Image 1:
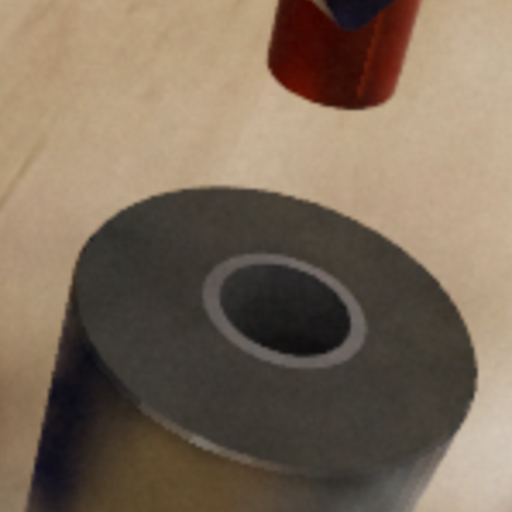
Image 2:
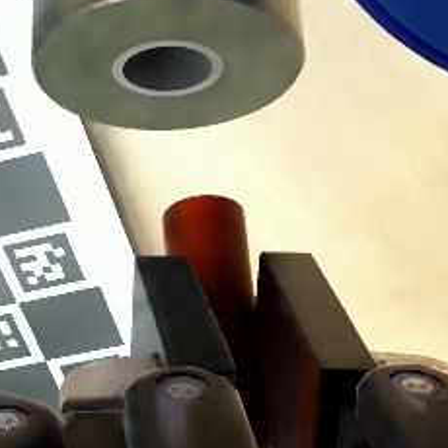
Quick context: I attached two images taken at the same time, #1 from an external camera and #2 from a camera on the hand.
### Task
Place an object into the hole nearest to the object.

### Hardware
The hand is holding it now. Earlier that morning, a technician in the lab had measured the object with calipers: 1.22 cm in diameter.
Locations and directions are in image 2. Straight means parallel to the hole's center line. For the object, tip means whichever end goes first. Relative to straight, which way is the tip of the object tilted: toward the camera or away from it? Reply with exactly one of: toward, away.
away
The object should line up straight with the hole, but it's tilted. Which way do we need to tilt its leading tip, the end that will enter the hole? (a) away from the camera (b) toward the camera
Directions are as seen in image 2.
b
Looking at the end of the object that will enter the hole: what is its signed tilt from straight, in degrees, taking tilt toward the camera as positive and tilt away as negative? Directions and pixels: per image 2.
-4°
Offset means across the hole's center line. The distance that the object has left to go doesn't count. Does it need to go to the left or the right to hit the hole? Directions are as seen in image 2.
left
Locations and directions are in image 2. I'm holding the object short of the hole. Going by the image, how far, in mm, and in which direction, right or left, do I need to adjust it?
4.5 mm, left
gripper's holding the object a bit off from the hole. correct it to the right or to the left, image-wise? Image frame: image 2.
to the left
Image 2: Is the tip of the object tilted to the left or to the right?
The tip is tilted to the left.
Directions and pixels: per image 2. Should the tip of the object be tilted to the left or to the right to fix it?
The tip should be tilted to the right.
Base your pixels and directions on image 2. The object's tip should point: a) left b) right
b
